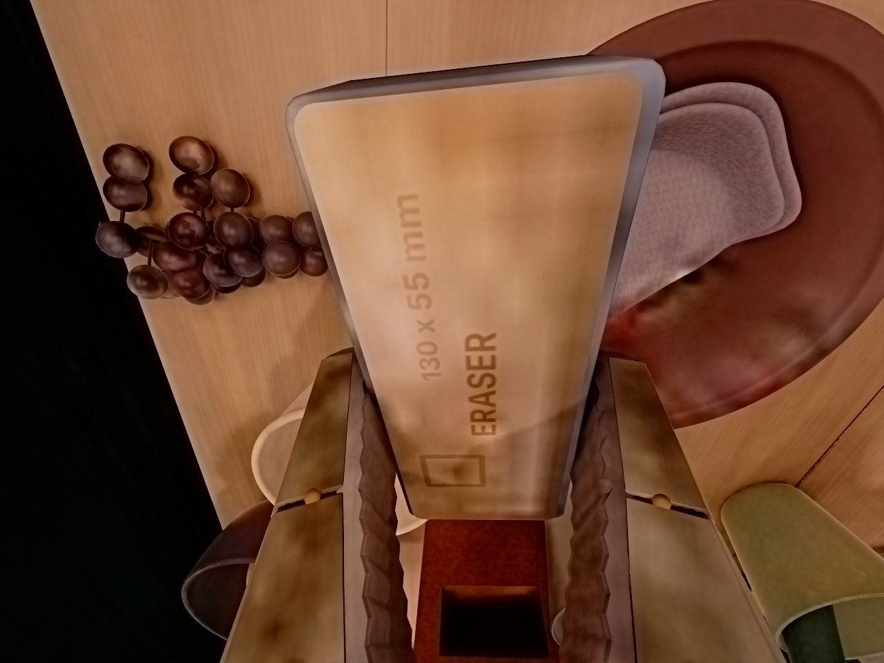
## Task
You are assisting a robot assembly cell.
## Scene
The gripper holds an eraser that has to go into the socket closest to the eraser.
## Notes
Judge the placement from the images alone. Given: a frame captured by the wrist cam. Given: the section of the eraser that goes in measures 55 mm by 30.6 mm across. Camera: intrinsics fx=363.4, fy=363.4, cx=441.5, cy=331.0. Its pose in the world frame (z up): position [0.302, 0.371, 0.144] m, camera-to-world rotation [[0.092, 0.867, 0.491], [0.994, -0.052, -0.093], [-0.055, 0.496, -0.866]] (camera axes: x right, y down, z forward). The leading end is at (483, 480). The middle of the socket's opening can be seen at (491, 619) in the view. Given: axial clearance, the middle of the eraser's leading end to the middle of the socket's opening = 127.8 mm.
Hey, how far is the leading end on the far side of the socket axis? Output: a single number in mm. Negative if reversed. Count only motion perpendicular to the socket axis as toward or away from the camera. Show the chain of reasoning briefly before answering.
Leading end at (483, 480), socket at (491, 619)
Gap along the axis ≈ 127.8 mm
Pushed straight in, it lands at (491, 631)
Its miss has a component of 12.3 px toward the camera
Scale that way ≈ 2.1 px/mm
Offset = 12.3 / 2.1 = 5.9 mm
So: -5.9

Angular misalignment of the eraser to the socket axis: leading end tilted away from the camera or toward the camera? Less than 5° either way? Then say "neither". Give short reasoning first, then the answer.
If it were straight, the eraser would be seen about 38° from end-on
It's seen about 30° from end-on
Its tail end leans 38 - 30 = 8° toward the camera, so its leading end points away from the camera
So: Away

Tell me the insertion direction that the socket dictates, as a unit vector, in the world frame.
[1.00, 0.00, 0.00]

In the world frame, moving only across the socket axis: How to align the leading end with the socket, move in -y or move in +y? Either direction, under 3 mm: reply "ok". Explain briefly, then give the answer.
Move right ≈ 0.2 mm, along [0.00, 1.00, 0.00]
Move away from the camera ≈ 5.9 mm, along [0.00, 0.00, -1.00]
y: 0.2 × 1.0 + 5.9 × 0.0 = 0.2 mm
So: ok

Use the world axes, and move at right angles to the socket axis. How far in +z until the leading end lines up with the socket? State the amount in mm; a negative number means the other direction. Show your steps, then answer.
Move right ≈ 0.2 mm, along [0.00, 1.00, 0.00]
Move away from the camera ≈ 5.9 mm, along [0.00, 0.00, -1.00]
z: 0.2 × 0.0 + 5.9 × -1.0 = -5.9 mm
So: -5.9

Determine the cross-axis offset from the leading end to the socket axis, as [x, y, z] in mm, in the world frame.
[0.0, 0.2, -5.9]

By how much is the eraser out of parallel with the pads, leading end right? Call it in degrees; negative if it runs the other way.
1

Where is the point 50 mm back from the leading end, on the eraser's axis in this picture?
(480, 393)

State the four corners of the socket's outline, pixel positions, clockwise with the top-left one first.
(442, 585), (538, 586), (549, 658), (439, 655)

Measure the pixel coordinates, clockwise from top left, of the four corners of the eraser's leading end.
(421, 448), (546, 446), (560, 520), (413, 519)

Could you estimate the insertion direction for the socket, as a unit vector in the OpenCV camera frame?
[0.09, 0.87, 0.49]

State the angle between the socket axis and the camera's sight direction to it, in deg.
22°

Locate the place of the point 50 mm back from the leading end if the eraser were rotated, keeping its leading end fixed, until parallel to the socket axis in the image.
(478, 378)
